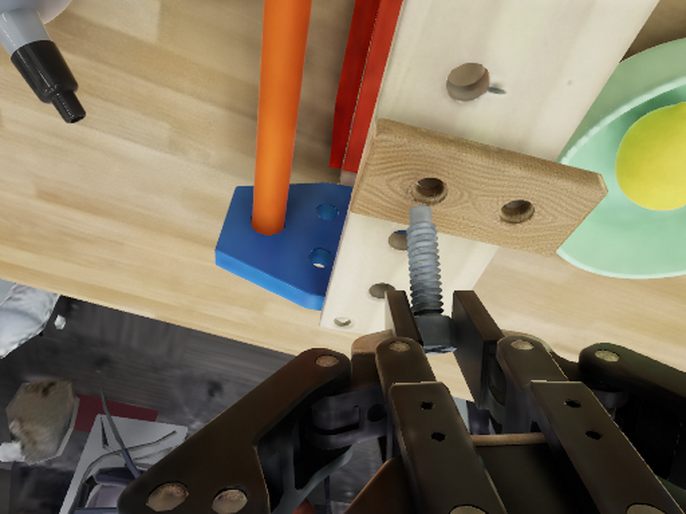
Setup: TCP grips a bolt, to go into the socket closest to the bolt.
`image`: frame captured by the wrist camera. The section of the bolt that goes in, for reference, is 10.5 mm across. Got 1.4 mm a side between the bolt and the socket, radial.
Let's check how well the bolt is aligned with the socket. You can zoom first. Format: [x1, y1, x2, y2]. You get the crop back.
[330, 130, 500, 300]
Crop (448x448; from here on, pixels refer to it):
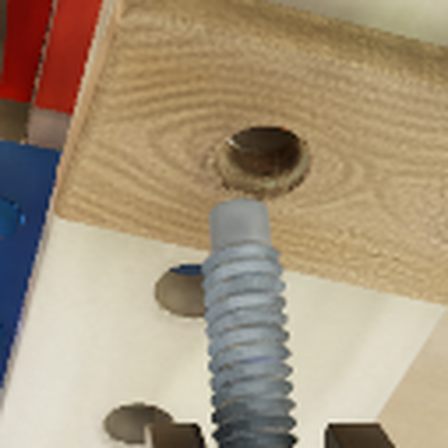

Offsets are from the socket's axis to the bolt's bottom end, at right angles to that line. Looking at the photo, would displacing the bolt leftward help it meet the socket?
No

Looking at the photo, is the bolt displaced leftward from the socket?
Yes

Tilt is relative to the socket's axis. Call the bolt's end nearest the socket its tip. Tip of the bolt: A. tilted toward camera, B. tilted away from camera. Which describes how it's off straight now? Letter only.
A

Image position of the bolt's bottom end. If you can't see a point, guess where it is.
(238, 209)

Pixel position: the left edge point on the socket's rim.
(215, 166)

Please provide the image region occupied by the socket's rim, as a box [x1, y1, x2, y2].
[215, 128, 308, 197]

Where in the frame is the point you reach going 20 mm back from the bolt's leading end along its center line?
(248, 343)

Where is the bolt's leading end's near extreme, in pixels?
(237, 196)

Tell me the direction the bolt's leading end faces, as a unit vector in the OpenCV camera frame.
[-0.01, -0.94, 0.35]

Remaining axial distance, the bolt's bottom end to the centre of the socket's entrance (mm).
9.0 mm

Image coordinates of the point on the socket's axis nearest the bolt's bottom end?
(264, 207)

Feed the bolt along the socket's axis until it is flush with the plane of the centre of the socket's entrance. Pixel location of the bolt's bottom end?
(236, 166)
